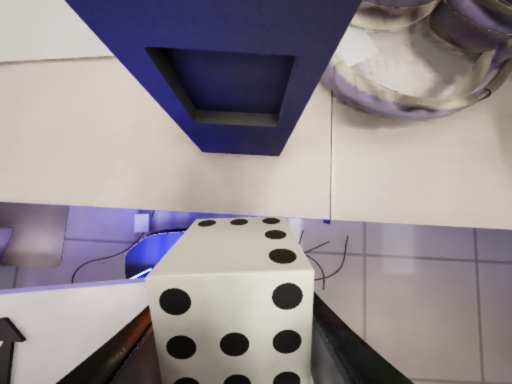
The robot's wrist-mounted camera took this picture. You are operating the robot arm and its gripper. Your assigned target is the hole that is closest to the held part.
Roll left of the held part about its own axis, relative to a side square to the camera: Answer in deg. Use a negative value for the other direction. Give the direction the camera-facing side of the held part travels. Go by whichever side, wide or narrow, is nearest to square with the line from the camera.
+6
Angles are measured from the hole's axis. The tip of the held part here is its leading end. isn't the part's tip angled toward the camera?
yes
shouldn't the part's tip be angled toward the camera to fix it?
no
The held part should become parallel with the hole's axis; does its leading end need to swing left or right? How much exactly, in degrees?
right, 6 degrees
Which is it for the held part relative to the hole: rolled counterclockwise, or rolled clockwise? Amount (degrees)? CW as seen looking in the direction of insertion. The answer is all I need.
clockwise, 1 degree
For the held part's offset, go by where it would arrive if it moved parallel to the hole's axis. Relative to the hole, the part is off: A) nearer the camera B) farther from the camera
A
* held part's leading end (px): [236, 235]
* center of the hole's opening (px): [231, 99]
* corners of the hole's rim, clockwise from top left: [142, 46], [301, 56], [278, 127], [194, 122]
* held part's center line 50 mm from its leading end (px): [241, 320]
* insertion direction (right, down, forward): [0.05, -1.00, 0.09]
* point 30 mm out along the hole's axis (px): [228, 149]
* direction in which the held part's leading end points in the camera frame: [-0.03, -0.98, -0.19]
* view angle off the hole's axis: 58 degrees
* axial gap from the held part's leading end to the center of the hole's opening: 76.3 mm
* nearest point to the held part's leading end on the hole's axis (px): [223, 232]
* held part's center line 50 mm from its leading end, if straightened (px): [230, 343]
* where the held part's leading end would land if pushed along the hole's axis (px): [244, 90]
